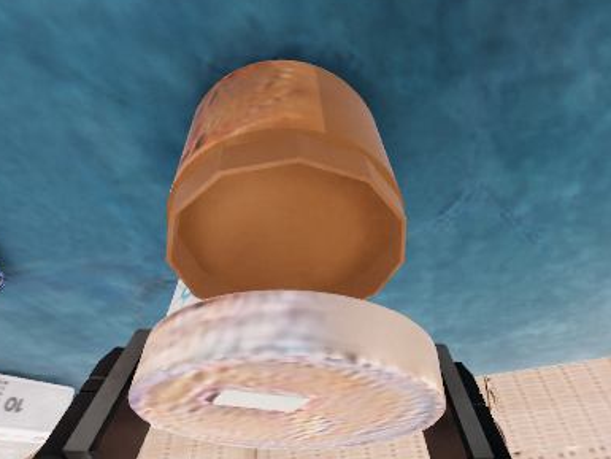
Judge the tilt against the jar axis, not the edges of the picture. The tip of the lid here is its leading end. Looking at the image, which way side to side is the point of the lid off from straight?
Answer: Right
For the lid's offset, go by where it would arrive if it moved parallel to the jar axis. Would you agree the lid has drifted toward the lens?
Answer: No
